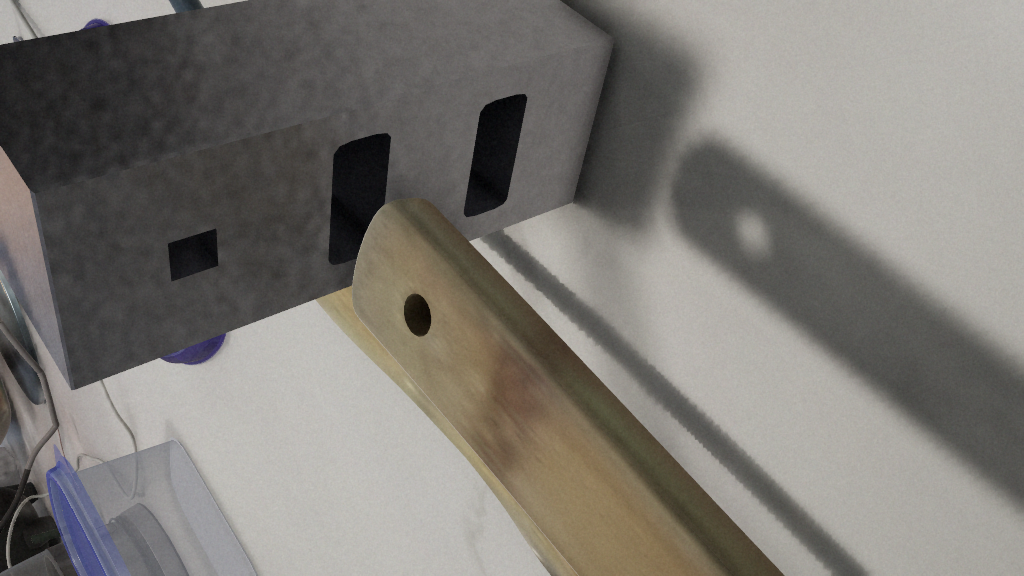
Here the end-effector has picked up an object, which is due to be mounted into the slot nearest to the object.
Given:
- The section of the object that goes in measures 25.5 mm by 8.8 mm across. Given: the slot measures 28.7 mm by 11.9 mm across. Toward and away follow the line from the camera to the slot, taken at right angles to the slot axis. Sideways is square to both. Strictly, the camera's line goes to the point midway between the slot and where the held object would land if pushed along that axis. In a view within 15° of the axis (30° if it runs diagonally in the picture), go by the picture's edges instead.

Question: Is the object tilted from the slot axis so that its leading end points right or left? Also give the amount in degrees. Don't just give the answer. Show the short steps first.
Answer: Leading end at (375, 244)
50 mm back along its center line: (551, 437)
If it were straight, that would be at (554, 434)
The difference has a component of 3.8 px left
At about 6.6 px/mm, that's 3.8 / 6.6 = 0.6 mm
Its back end leans asin(0.6 / 50) = 1° that way, so its leading end points right
So: right, 1°
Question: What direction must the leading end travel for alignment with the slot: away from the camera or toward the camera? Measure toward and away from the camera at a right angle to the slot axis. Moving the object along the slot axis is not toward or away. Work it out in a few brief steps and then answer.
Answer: Leading end at (375, 244), slot at (358, 201)
Gap along the axis ≈ 11.5 mm
Pushed straight in, it lands at (341, 207)
Its miss has a component of 7.2 px toward the camera
Scale that way ≈ 3.58 px/mm
Offset = 7.2 / 3.58 = 2.0 mm
So: away
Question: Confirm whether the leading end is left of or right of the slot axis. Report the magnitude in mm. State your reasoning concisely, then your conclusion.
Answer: Leading end at (375, 244), slot at (358, 201)
Gap along the axis ≈ 11.5 mm
Pushed straight in, it lands at (341, 207)
Its miss has a component of 16.6 px left
Scale that way ≈ 5.42 px/mm
Offset = 16.6 / 5.42 = 3.1 mm
So: left, 3.1 mm
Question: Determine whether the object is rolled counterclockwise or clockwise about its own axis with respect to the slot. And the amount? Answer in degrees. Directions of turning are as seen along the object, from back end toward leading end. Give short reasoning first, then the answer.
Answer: Across its leading end, its midline runs from (363, 283) to (389, 202)
Matched to the slot, that would run from (372, 280) to (379, 204)
So it's rolled about 13° clockwise
So: clockwise, 13°
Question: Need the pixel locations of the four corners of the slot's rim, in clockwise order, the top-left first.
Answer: (334, 145), (391, 129), (380, 250), (327, 268)
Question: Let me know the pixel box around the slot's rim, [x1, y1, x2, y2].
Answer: [327, 129, 391, 268]
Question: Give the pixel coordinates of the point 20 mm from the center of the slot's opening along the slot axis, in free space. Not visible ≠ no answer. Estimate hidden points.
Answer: (419, 265)
